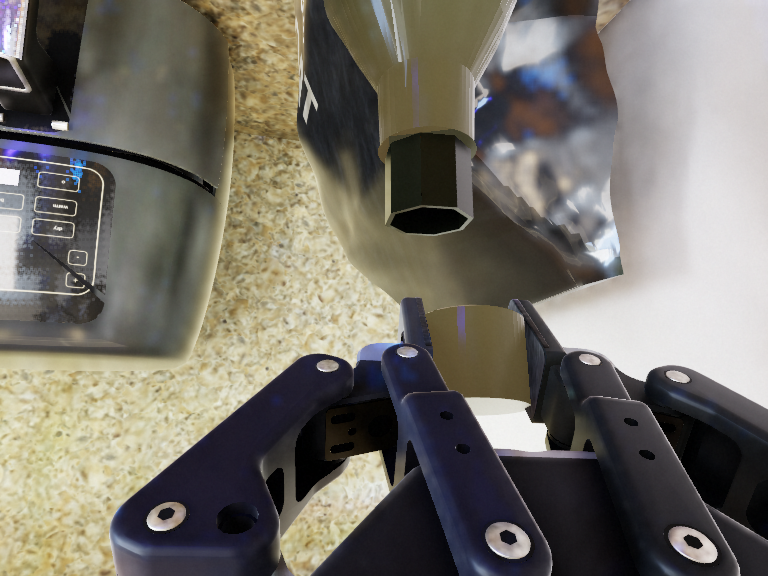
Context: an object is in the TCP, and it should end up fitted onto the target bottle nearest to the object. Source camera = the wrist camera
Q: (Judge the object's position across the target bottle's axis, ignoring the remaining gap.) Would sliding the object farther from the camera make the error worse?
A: Yes
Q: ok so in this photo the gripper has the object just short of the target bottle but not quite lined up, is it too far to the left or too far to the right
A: too far to the right
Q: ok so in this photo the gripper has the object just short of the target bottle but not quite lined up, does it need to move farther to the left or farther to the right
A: farther to the left
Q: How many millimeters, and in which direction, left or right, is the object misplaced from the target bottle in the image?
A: 11.4 mm, right
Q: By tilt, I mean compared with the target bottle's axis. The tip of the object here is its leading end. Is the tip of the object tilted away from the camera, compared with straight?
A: Yes
